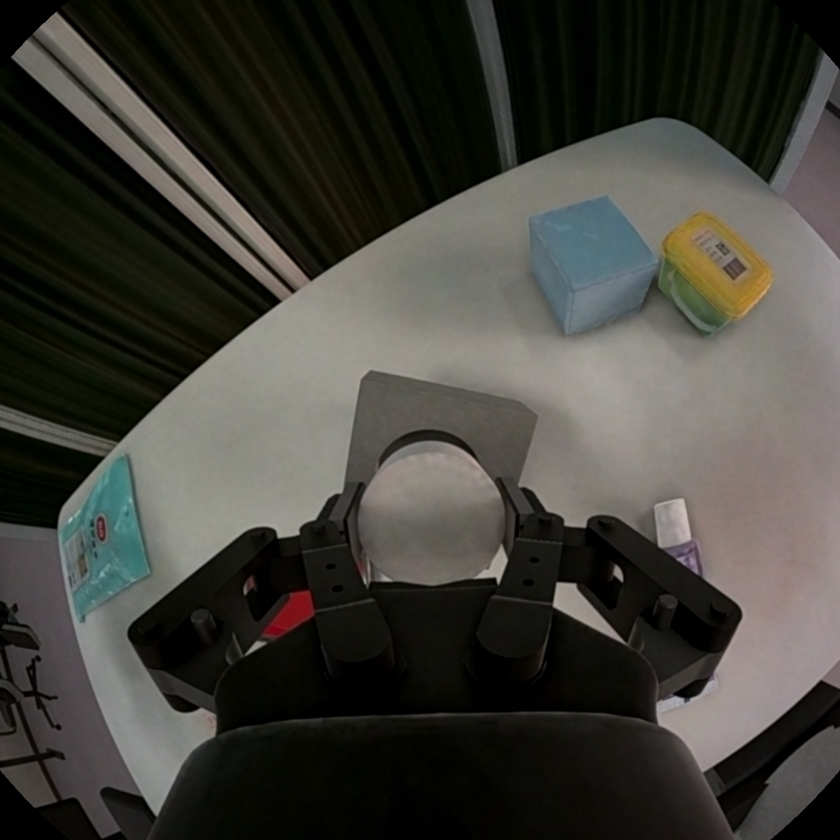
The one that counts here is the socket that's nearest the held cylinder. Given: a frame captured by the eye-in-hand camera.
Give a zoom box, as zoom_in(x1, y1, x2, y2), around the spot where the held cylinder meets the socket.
zoom_in(300, 320, 570, 590)
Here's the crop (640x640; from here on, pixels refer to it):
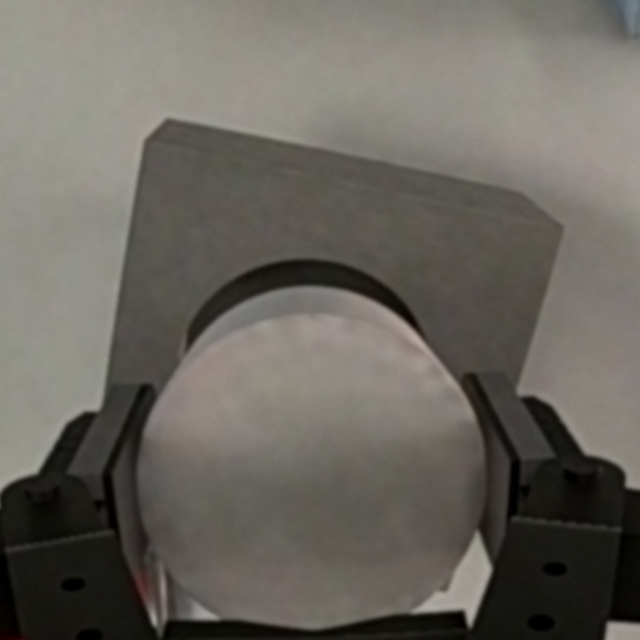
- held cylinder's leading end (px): (309,425)
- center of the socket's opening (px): (304,382)
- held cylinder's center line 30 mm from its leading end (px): (311,475)
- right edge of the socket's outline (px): (431,373)
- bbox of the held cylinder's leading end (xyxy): [168, 285, 447, 554]
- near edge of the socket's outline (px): (296,258)
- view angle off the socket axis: 24 degrees
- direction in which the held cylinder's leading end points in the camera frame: [0.01, -0.06, 1.00]
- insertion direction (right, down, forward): [0.00, -0.25, 0.97]
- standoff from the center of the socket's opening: 0.0343 m
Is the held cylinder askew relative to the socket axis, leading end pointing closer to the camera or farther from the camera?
farther
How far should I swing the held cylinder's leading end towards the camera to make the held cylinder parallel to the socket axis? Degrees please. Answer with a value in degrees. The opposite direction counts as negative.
11
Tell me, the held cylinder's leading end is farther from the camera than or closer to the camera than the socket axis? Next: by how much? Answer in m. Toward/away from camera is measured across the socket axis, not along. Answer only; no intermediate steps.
closer, 0.0060 m
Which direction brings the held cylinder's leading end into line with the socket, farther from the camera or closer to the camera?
farther
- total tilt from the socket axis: 11 degrees
